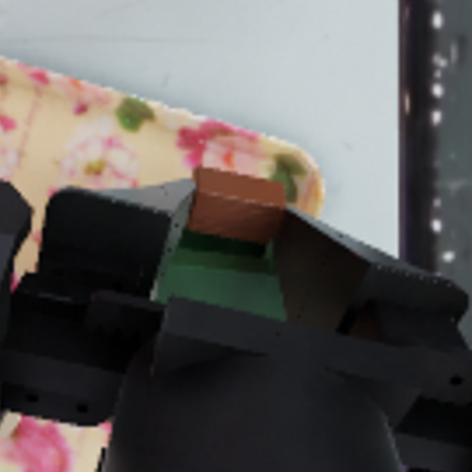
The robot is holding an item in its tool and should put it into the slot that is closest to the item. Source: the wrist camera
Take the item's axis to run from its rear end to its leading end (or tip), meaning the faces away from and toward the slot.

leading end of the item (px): (226, 228)
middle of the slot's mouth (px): (223, 242)
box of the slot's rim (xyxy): [178, 227, 268, 258]
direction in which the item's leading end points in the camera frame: [-0.26, 0.77, 0.58]
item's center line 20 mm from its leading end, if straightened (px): (234, 181)
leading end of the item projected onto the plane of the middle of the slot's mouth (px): (223, 243)

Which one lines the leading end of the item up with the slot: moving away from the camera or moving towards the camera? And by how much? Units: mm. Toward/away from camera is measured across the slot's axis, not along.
Can't tell exactly from this view: somewhere between 9 mm towards and 3 mm away. I'd look again from closer, or from another side.

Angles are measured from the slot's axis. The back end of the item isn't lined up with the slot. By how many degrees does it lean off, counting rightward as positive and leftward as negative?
+8°

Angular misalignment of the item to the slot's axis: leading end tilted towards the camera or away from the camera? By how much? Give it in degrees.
away, 9 degrees

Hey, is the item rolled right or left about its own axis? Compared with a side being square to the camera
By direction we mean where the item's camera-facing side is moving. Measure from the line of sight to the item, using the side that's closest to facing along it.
right
